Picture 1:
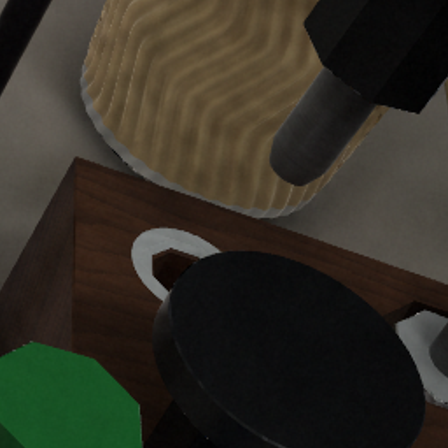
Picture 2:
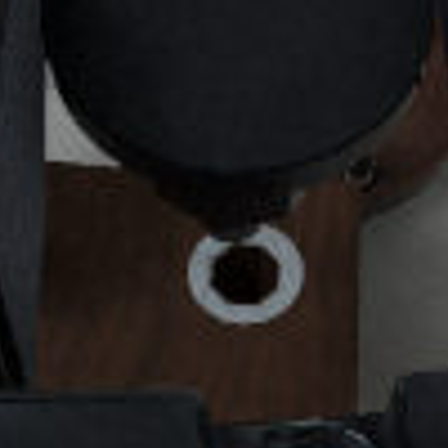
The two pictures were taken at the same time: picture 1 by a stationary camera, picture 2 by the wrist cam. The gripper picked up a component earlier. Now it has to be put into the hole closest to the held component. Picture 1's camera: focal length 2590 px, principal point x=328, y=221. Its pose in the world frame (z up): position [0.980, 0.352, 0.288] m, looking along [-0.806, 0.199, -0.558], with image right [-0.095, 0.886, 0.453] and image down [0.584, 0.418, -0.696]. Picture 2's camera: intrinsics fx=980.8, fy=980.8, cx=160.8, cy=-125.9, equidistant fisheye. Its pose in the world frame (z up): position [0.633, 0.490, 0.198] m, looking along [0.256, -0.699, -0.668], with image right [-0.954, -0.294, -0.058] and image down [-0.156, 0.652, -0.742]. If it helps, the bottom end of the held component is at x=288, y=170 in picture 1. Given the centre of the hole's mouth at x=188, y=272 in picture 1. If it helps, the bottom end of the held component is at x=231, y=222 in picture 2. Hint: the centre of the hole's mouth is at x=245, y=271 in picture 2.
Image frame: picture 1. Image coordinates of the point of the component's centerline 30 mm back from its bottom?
x=390, y=30
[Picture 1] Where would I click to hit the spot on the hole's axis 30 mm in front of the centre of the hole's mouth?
x=270, y=139
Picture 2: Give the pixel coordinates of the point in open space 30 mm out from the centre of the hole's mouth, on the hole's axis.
x=248, y=188
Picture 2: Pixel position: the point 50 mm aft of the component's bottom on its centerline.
x=236, y=37
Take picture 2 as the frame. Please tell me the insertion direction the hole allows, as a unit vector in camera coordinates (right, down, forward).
[0.06, 0.74, 0.67]
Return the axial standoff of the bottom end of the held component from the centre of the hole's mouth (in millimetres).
27.3 mm
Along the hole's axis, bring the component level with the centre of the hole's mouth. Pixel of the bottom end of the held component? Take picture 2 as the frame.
x=231, y=293
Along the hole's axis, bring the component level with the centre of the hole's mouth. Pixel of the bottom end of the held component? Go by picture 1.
x=213, y=290
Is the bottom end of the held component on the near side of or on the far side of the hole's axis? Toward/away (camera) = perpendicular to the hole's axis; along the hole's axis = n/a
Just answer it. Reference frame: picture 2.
Near side
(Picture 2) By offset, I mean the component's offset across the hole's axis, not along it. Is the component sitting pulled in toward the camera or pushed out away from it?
Pulled in toward the camera, 4.3 mm.
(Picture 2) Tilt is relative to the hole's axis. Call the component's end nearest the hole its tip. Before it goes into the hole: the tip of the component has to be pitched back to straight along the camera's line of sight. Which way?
Toward the lens
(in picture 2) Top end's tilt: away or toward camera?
toward
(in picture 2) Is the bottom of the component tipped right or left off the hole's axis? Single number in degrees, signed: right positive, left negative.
-1
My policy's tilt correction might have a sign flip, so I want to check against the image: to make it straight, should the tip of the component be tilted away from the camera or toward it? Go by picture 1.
The tip should be tilted away from the camera.
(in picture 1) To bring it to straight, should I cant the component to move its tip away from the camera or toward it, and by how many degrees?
Tip away from the camera, 3°
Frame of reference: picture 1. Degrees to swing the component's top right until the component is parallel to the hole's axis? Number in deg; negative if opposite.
-4
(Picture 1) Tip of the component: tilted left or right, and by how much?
Left by 4°
